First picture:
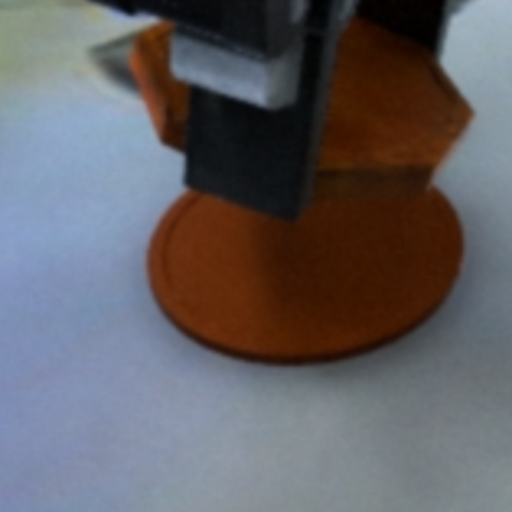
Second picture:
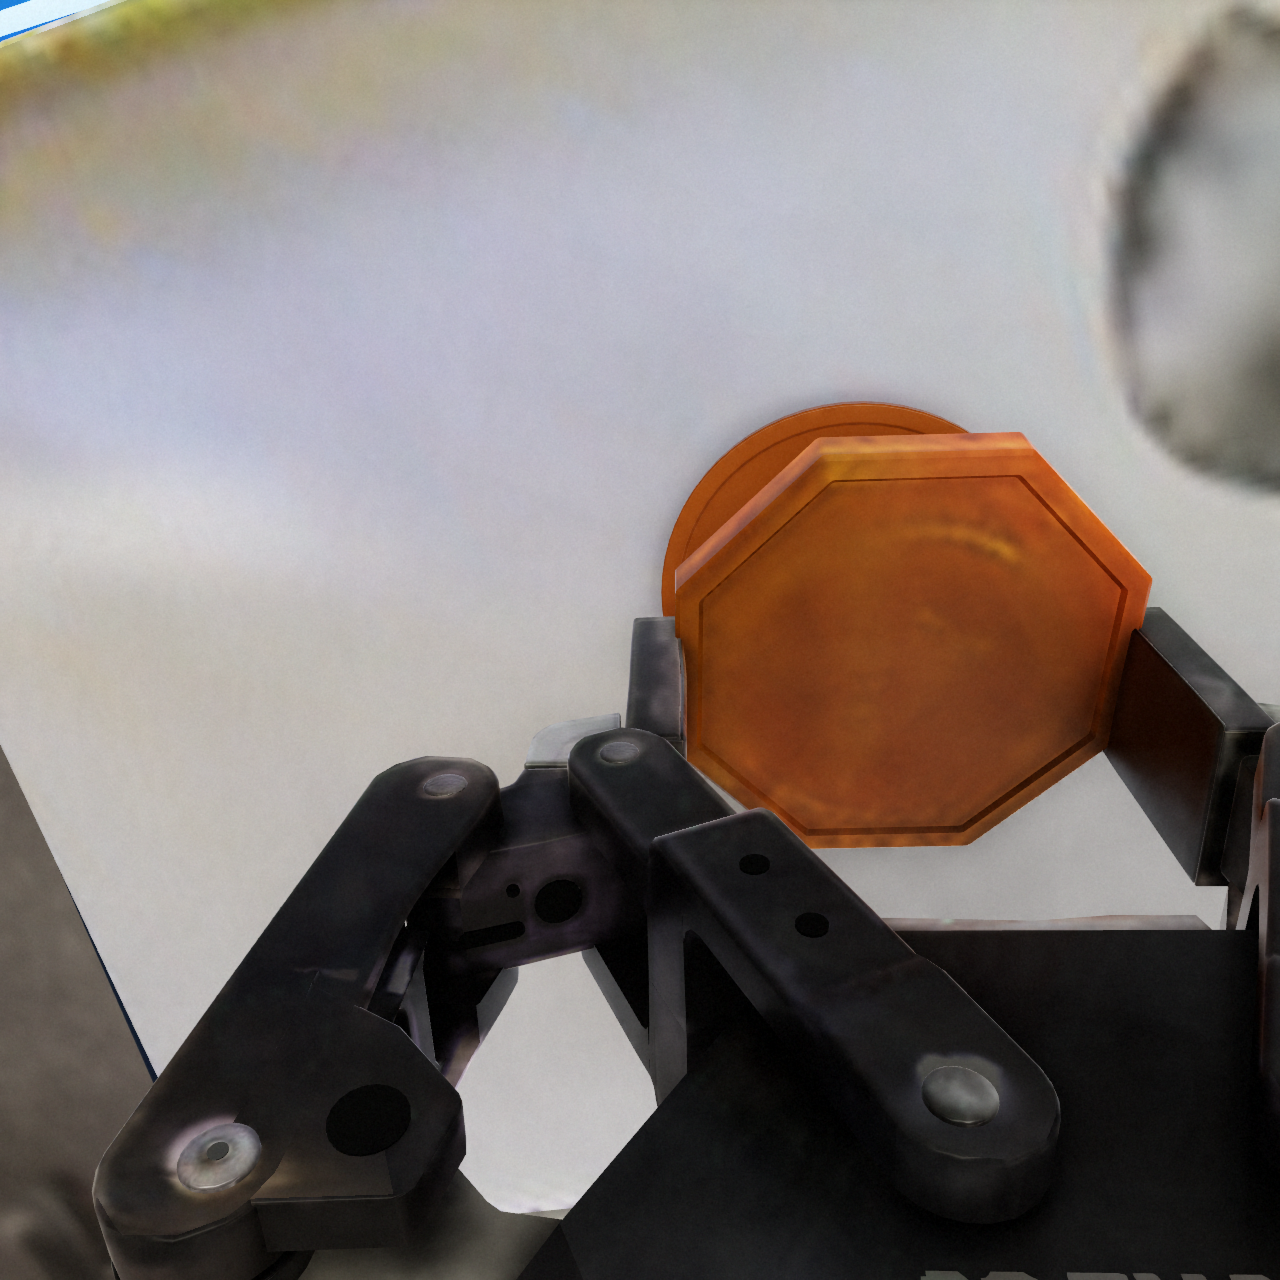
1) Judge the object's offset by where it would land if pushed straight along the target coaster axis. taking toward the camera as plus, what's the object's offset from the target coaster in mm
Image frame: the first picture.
-5.8 mm

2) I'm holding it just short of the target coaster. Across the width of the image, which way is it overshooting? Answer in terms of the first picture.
To the left.

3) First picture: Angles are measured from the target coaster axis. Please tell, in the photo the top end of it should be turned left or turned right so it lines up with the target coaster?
left

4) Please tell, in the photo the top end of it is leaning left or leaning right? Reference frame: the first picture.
right

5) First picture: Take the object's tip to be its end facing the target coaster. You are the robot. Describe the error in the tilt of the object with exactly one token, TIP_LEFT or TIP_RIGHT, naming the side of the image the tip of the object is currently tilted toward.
TIP_LEFT
